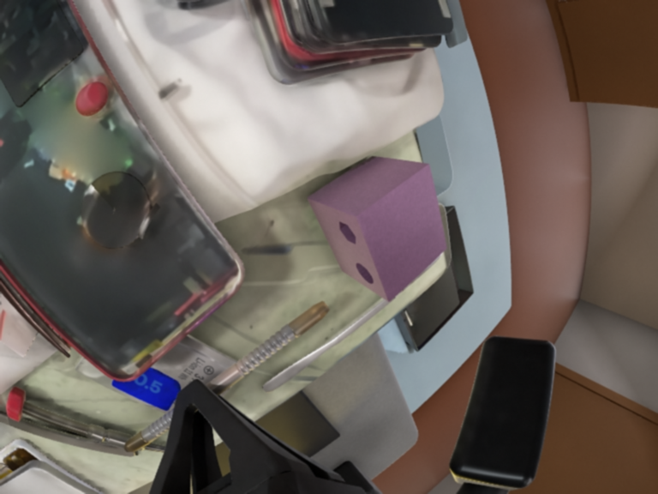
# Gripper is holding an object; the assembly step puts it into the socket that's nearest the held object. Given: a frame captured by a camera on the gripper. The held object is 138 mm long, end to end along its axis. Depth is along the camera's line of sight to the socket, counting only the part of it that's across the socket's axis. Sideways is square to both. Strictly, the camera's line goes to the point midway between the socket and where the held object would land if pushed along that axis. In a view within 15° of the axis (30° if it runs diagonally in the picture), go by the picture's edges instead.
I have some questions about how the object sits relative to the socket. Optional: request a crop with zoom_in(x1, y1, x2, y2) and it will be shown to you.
zoom_in(240, 220, 390, 370)
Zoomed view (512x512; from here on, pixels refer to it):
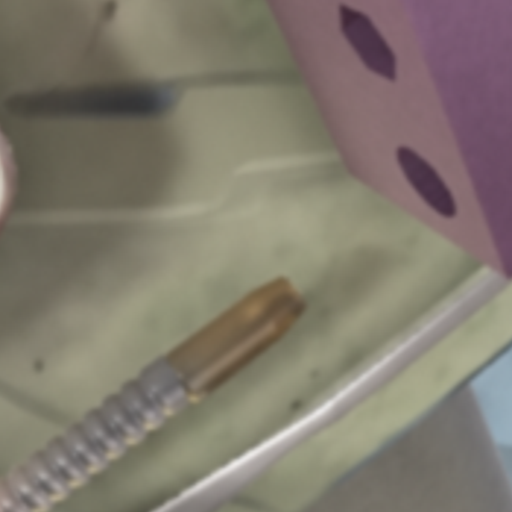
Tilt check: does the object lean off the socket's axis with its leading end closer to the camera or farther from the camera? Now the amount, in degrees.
4° closer
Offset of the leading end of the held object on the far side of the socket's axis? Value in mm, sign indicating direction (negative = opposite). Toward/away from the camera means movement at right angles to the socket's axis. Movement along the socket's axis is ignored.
+6
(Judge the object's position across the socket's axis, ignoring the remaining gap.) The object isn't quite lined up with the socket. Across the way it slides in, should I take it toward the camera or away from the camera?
toward
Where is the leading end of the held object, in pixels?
(296, 290)
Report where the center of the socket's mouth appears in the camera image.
(425, 182)
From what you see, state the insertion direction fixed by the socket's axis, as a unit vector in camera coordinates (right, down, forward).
[0.77, -0.57, 0.28]
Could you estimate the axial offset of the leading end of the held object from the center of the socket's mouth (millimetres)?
22
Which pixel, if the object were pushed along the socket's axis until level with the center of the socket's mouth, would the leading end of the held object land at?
(416, 192)
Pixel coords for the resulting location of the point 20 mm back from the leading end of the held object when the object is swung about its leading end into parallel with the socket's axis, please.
(181, 380)
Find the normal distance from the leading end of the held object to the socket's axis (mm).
6
